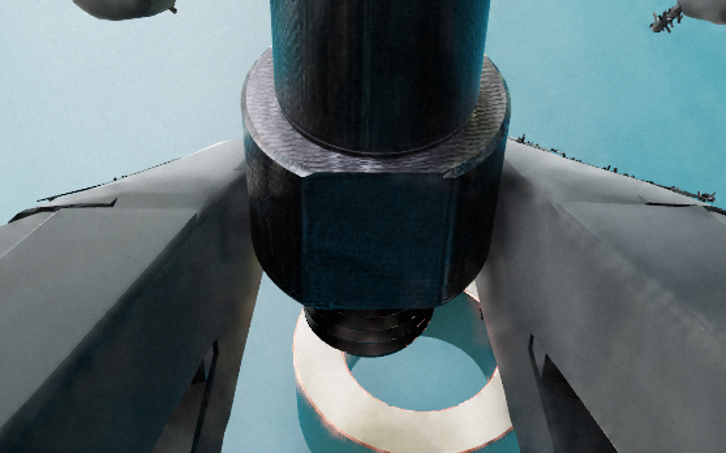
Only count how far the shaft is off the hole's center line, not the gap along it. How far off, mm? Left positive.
5 mm
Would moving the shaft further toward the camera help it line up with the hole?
No
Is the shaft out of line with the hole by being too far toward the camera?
Yes
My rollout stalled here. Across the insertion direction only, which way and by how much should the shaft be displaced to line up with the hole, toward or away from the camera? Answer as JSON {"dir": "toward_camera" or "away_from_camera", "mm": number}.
{"dir": "away_from_camera", "mm": 2}
